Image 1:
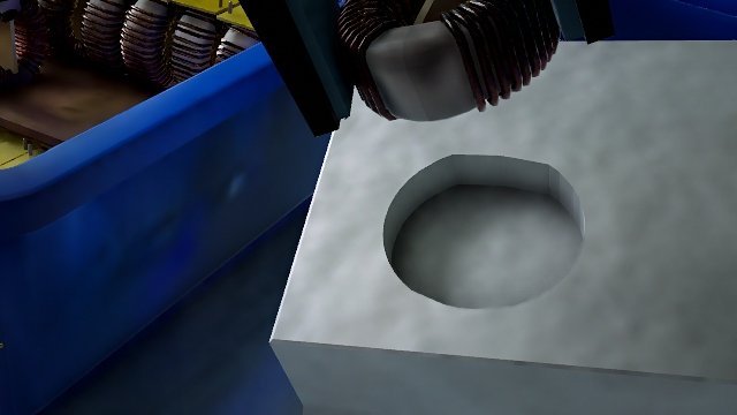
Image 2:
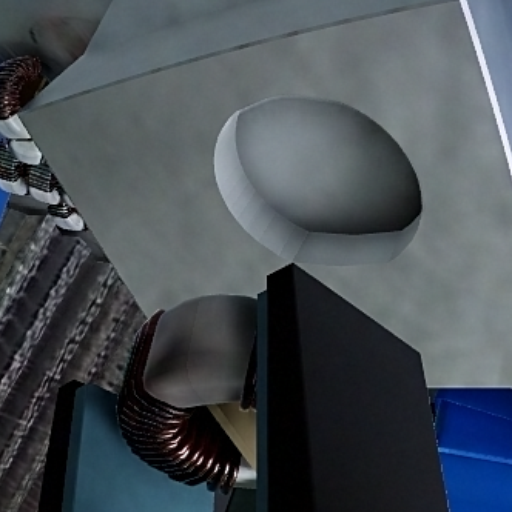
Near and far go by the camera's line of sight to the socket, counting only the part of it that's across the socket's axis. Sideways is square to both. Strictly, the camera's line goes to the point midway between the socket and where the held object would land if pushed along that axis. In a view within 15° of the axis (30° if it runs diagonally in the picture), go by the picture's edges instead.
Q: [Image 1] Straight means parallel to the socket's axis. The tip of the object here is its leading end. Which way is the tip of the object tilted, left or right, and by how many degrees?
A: Right, 11 degrees
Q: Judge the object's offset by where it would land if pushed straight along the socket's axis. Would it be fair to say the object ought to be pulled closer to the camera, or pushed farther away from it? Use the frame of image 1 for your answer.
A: pulled
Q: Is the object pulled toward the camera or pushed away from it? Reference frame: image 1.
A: pushed
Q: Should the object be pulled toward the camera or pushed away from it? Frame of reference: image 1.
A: pulled
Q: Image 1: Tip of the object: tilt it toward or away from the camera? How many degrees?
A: Away, 12°
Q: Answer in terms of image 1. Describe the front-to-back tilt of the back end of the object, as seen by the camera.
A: Leaning away from the camera
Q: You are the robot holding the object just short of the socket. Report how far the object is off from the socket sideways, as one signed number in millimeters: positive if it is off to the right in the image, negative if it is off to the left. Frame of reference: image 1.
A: +0.7 mm
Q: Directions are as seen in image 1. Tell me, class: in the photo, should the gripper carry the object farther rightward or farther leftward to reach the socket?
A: It should carry it farther leftward.
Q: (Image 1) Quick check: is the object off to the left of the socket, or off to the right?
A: It's off to the right.
